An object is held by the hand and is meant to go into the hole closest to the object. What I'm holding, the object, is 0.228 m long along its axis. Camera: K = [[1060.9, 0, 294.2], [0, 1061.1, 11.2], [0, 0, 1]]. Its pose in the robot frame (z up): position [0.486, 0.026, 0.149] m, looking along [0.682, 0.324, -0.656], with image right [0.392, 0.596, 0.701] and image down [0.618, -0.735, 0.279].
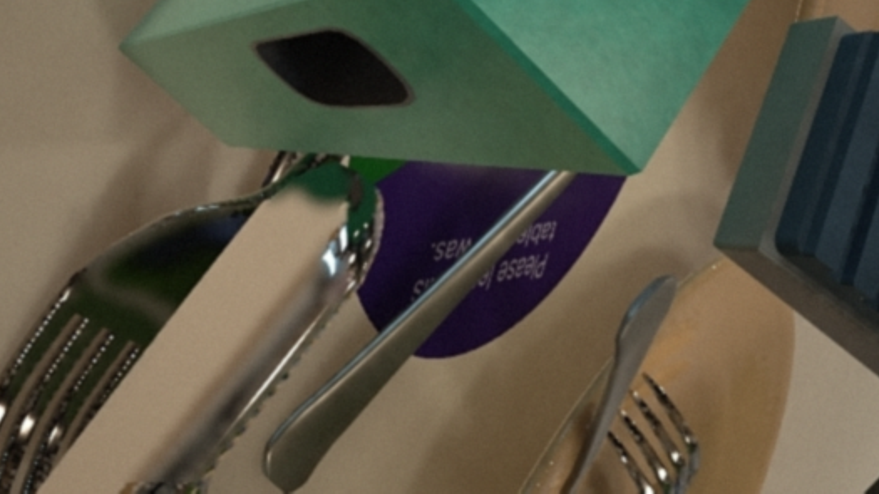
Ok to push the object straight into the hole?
No. Tilt the object's tail end 2° right and 9° towards the camera, pivoting on its leading end. Shift the object 7.8 mm left. Then slide it straight in.
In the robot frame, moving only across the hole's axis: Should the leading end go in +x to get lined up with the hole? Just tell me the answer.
no
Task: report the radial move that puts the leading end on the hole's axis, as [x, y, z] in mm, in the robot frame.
[-4.6, 0.0, -6.3]
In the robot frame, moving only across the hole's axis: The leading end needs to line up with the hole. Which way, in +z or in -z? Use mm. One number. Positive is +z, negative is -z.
-6.3
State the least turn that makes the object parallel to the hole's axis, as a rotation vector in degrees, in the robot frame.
[-7, 0, -6]
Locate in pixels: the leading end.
(359, 177)
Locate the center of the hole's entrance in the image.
(327, 72)
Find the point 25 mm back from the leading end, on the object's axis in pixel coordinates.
(170, 412)
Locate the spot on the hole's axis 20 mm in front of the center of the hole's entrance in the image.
(187, 252)
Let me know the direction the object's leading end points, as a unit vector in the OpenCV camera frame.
[0.64, -0.75, 0.17]
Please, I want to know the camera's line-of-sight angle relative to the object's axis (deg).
85°
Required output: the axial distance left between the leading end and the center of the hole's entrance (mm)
5.9 mm
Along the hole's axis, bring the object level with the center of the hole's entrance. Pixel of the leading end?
(398, 124)
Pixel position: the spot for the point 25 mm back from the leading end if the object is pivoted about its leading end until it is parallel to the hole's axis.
(177, 425)
